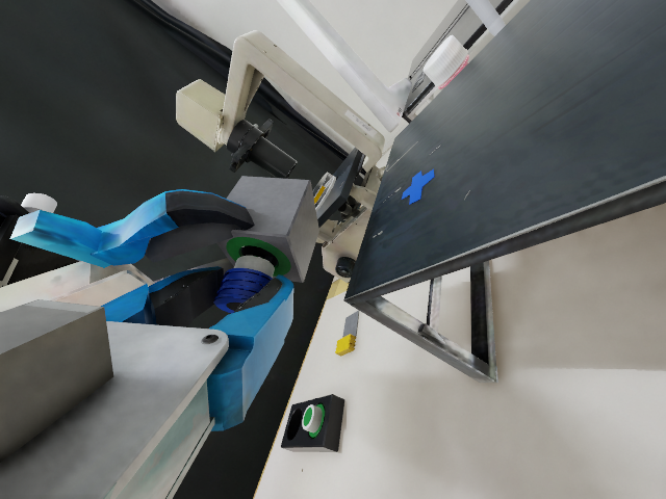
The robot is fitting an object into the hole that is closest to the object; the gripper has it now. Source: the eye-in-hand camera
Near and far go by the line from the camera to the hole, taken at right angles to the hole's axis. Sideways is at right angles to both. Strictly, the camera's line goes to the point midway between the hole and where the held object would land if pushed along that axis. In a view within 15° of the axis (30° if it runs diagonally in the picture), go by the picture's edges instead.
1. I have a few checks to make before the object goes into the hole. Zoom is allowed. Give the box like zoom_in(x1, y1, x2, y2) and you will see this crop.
zoom_in(190, 210, 300, 320)
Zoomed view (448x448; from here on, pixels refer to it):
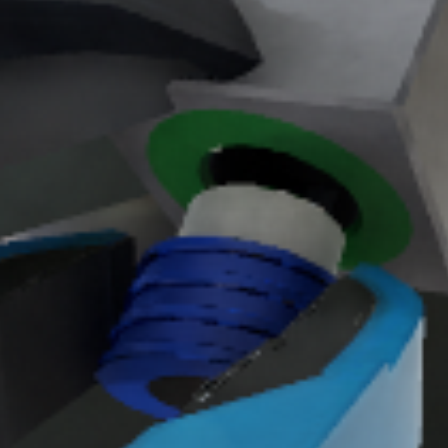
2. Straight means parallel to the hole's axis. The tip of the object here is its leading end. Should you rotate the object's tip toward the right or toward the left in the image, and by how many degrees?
Toward the right, 6.1°
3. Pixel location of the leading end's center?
(269, 223)
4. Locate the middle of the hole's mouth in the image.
(280, 196)
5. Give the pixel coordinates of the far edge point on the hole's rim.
(265, 229)
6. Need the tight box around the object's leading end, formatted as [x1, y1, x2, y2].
[190, 181, 345, 260]
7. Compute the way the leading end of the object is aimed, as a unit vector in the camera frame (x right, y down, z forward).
[0.08, -0.82, 0.57]
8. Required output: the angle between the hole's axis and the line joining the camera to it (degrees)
61.3 deg
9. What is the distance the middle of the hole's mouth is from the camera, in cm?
21.6 cm
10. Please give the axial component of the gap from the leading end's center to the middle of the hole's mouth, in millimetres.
7.1 mm
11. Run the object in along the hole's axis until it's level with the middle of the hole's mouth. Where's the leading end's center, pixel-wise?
(281, 196)
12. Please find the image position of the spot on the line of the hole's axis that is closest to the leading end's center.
(268, 223)
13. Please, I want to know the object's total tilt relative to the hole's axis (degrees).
6.1 deg
